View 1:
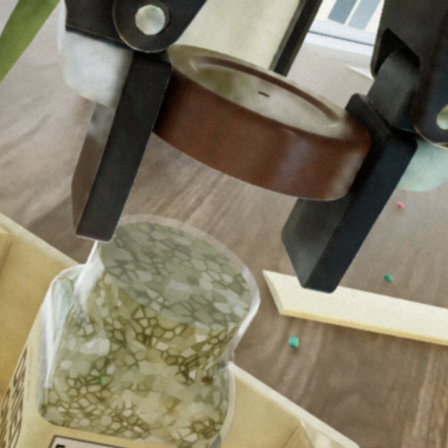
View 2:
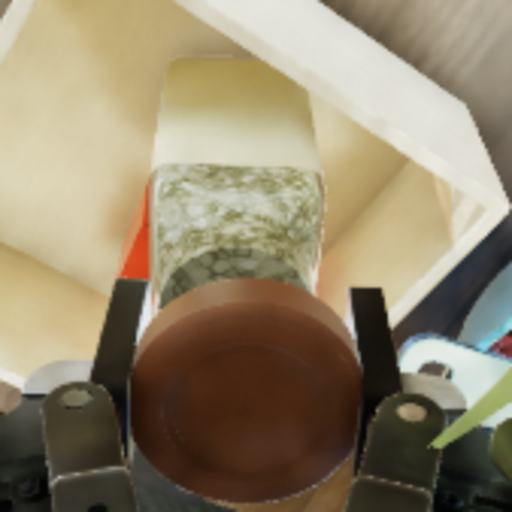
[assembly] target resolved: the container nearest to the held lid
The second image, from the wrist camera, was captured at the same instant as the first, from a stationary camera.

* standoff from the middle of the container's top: 28 mm
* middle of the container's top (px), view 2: [235, 314]
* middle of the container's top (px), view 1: [180, 267]
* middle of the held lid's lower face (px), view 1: [241, 145]
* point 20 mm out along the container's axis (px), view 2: [234, 374]
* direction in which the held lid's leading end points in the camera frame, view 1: [-0.36, 0.83, 0.43]
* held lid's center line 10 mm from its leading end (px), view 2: [246, 408]
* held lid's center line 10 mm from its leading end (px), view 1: [262, 98]
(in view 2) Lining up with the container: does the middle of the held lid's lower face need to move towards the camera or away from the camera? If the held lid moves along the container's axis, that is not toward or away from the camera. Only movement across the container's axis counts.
away
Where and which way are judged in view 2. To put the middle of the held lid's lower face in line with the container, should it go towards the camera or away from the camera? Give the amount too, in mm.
away, 6 mm
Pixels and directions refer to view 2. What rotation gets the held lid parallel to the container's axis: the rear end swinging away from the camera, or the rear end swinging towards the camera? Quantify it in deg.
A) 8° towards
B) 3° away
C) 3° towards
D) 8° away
D
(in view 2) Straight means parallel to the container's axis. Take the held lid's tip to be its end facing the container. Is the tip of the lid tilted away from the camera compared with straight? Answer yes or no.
yes
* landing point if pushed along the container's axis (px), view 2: [245, 294]
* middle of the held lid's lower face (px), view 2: [246, 378]
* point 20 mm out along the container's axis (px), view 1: [220, 190]
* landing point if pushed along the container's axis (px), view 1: [187, 253]
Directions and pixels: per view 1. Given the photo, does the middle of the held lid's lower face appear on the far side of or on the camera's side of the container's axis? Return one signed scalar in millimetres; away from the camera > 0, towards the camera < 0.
6
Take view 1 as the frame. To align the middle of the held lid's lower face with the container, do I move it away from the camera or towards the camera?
towards
